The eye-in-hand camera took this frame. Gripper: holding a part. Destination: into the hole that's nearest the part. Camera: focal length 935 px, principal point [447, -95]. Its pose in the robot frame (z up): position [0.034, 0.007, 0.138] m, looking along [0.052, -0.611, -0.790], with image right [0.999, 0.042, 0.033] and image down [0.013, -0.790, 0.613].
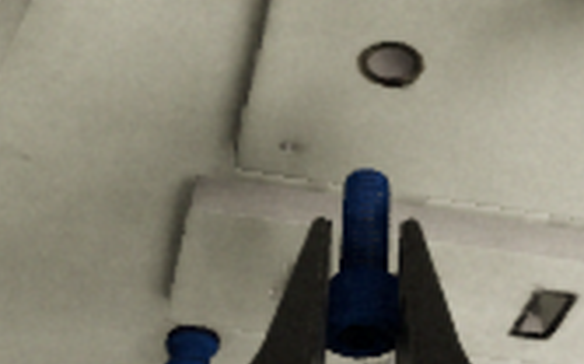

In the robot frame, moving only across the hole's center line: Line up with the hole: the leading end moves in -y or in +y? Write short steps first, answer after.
Move right ≈ 3.7 mm, along [1.00, -0.02, 0.00]
Move away from the camera ≈ -4.7 mm, along [-0.02, -1.00, 0.00]
y: 3.7 × -0.02 + -4.7 × -1.0 = 4.6 mm
=> +y

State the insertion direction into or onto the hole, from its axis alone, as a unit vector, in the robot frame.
[0.00, 0.00, -1.00]

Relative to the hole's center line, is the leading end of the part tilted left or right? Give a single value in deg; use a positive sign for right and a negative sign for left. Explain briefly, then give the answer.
Leading end at [367, 183]
20 mm back along its center line: [363, 289]
If it were straight, that would be at [362, 291]
The difference has a component of 0.6 px right
At about 6.42 px/mm, that's 0.6 / 6.42 = 0.1 mm
Its tail end leans asin(0.1 / 20) = 0° that way
=> 0

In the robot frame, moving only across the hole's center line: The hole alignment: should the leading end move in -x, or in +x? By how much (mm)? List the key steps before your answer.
Move right ≈ 3.7 mm, along [1.00, -0.02, 0.00]
Move away from the camera ≈ -4.7 mm, along [-0.02, -1.00, 0.00]
x: 3.7 × 1.0 + -4.7 × -0.02 = 3.8 mm
=> +x, 3.8 mm

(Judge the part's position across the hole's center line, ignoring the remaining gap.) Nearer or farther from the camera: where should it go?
nearer

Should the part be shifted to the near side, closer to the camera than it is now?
Yes

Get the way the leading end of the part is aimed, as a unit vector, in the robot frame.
[-0.01, -0.04, -1.00]

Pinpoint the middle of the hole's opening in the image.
[391, 65]

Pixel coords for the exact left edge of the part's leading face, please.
[343, 183]

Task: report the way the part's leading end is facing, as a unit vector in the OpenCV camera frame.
[-0.04, -0.58, 0.81]

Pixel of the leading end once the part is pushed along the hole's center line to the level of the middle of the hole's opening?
[371, 81]
